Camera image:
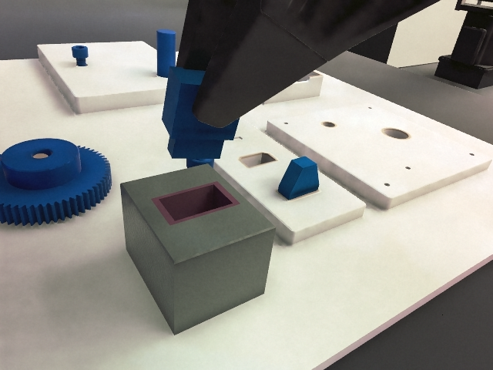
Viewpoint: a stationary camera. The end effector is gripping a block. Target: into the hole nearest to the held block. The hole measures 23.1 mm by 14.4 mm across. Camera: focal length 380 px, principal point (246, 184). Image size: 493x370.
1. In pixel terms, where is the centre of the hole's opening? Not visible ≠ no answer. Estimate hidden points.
(195, 201)

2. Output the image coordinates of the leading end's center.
(193, 152)

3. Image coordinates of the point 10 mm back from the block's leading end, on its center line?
(199, 125)

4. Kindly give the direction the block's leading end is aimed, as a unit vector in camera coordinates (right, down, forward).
[-0.27, 0.80, 0.54]

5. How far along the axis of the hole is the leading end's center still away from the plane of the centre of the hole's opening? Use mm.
20.6 mm

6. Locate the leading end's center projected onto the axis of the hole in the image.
(197, 150)

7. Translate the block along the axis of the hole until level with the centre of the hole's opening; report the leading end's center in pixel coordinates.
(191, 203)

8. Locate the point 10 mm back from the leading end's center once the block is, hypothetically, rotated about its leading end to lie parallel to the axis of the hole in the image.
(193, 124)

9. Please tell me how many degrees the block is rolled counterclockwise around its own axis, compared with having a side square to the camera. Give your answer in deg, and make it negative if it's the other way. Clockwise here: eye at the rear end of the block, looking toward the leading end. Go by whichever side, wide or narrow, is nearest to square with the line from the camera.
+24.7

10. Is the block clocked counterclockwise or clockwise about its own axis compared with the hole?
clockwise

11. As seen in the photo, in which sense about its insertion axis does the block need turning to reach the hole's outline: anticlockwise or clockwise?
anticlockwise

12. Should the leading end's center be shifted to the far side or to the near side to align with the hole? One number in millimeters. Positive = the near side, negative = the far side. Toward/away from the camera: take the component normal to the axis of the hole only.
-1.2

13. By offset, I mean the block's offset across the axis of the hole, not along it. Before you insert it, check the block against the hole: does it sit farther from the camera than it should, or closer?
Closer

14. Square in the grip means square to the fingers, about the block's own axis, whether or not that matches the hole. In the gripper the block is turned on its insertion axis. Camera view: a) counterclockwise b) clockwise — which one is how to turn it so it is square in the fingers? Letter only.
a

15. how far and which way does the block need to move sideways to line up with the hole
1.5 mm right

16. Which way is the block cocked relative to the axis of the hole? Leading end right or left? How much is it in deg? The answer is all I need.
left, 9.7 degrees

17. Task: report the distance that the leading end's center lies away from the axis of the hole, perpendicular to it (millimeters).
1.9 mm
